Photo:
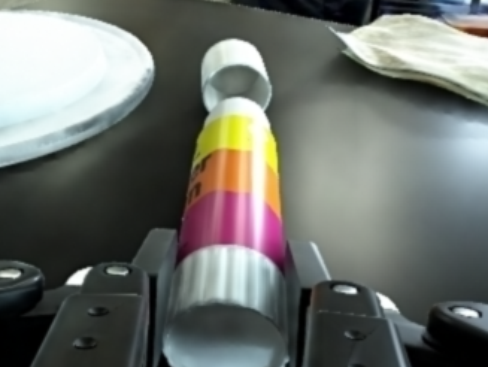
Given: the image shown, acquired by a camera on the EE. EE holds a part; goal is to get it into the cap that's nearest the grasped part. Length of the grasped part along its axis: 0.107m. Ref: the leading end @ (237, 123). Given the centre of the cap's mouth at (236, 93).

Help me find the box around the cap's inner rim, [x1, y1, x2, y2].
[204, 64, 268, 122]
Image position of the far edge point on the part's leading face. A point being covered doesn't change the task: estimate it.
(241, 148)
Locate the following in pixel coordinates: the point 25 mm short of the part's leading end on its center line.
(235, 156)
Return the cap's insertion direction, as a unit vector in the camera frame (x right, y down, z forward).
[-0.02, -0.44, 0.90]
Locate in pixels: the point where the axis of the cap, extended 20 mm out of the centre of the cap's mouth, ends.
(240, 115)
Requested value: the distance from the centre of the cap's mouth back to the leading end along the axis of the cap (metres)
0.0240 m
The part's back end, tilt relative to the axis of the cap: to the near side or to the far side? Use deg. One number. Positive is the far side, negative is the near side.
-1
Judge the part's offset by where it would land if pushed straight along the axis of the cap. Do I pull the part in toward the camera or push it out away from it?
Pull it in toward the camera, 1.3 mm.
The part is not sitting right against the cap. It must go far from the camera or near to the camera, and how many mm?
Near to the camera, by 1.3 mm.
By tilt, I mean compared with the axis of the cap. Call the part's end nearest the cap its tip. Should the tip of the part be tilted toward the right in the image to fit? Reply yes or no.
no
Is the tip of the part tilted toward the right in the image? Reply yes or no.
yes
